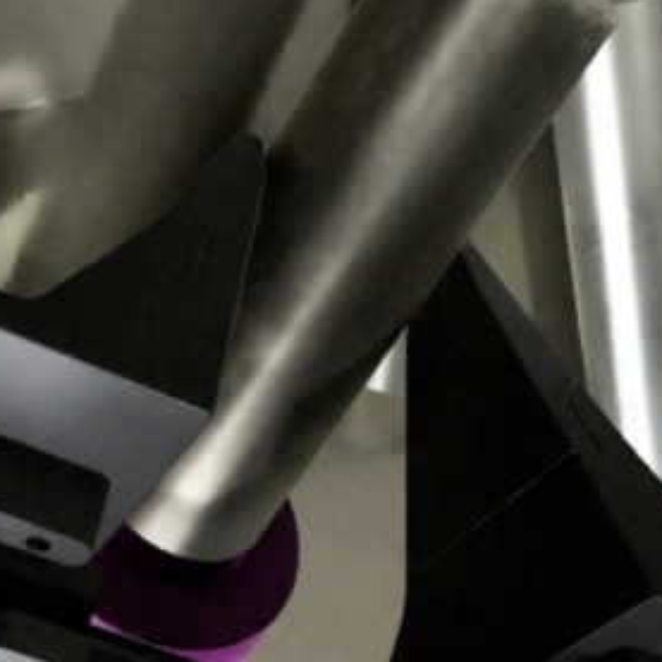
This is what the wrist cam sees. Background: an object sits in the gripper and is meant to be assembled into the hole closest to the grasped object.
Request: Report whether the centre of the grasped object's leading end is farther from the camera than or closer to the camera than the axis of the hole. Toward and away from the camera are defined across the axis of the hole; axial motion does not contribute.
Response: closer
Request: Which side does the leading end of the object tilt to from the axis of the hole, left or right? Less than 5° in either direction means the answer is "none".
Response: none
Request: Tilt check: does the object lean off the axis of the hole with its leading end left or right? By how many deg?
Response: 0°
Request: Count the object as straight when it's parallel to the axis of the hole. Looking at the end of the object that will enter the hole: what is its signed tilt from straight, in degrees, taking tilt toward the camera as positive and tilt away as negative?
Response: 3°
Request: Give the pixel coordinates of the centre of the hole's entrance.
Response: (166, 499)
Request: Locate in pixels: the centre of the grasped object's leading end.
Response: (179, 481)
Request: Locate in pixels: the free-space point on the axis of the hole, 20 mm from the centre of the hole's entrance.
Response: (214, 424)
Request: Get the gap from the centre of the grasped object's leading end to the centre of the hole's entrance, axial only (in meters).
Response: 0.0078
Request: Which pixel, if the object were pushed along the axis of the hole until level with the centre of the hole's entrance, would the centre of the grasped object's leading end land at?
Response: (160, 510)
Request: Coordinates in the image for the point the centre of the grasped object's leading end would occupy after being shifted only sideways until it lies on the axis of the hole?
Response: (184, 470)
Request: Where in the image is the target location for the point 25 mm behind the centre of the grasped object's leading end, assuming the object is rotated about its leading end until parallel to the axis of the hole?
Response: (242, 382)
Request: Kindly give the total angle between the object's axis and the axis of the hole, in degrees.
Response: 3
